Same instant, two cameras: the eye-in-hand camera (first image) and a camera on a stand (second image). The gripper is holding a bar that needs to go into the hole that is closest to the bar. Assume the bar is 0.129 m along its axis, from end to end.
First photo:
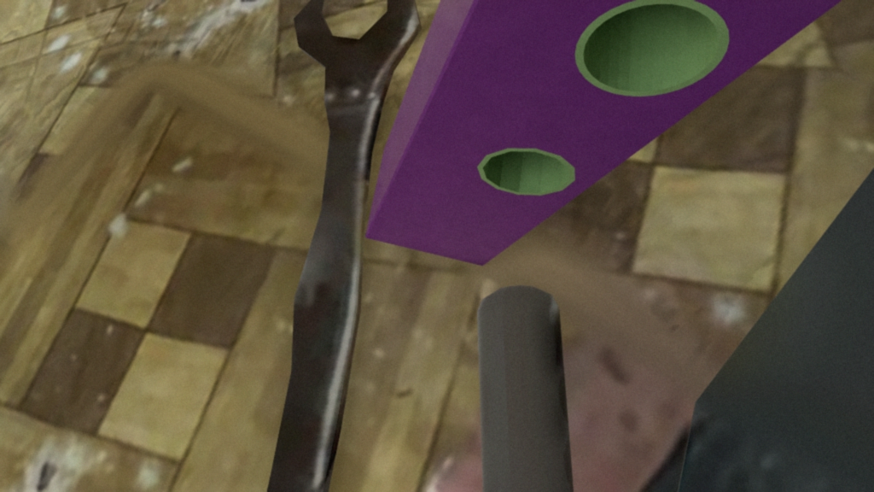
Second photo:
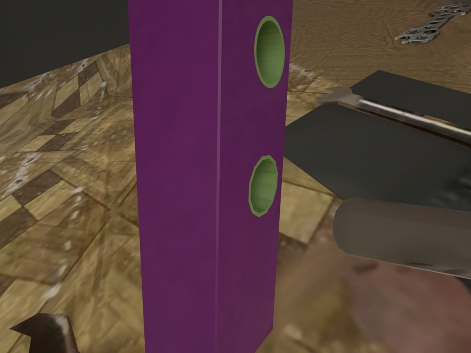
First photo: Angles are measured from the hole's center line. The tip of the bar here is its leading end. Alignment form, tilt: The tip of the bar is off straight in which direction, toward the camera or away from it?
The tip is off straight by 4° toward the camera.
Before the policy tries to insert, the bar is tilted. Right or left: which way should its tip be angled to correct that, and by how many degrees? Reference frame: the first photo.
Right, 9 degrees
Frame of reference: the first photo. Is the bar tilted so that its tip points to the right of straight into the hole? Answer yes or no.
no
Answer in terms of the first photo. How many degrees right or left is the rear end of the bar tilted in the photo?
9° right.
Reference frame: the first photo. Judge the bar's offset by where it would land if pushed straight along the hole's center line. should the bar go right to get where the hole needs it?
no
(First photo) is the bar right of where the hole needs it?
yes
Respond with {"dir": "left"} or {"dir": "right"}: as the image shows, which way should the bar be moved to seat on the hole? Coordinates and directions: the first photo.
{"dir": "left"}
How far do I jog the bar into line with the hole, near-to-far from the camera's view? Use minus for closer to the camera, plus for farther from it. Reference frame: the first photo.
-11 mm
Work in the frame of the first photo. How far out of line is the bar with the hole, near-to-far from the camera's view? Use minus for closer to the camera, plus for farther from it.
+11 mm
